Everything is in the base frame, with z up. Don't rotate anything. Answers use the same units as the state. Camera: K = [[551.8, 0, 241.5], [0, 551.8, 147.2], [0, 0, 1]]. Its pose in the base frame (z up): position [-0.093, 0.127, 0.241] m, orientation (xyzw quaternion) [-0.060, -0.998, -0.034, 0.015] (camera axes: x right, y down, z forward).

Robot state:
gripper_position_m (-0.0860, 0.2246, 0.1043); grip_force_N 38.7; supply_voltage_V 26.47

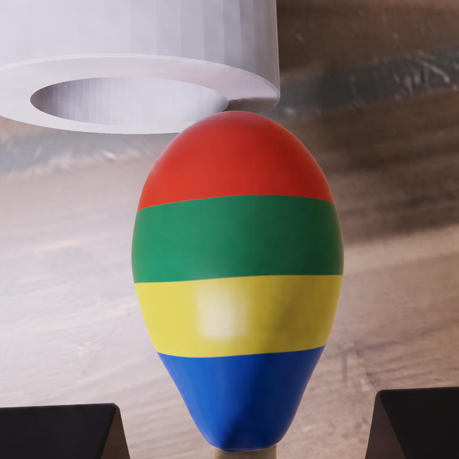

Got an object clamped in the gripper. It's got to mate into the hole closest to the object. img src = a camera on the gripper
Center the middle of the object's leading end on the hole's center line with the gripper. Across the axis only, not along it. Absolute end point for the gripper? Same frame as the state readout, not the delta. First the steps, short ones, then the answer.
Now at (-0.0860, 0.2246, 0.1043)
Move by (0.0289, -0.0027, -0.0001)
x: -0.0860 + 0.0289 = -0.0571
y: 0.2246 - 0.0027 = 0.2219
z: 0.1043 - 0.0001 = 0.1042
=> (-0.0571, 0.2219, 0.1042)
